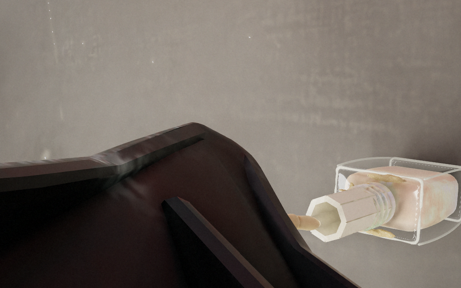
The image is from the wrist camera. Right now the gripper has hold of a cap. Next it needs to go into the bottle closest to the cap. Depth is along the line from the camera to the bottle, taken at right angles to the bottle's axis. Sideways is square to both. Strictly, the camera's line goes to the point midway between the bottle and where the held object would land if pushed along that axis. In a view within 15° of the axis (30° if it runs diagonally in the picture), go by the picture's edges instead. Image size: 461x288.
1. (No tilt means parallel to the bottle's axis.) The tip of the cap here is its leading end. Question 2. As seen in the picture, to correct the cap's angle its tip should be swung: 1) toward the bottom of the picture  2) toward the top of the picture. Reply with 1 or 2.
2
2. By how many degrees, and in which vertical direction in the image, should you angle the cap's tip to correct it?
10° up
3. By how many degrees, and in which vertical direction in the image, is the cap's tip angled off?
10° down
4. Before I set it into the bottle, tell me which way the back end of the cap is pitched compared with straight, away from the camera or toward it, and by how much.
Toward the camera by 6°
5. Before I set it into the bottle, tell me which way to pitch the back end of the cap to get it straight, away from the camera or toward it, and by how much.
Away from the camera by 6°
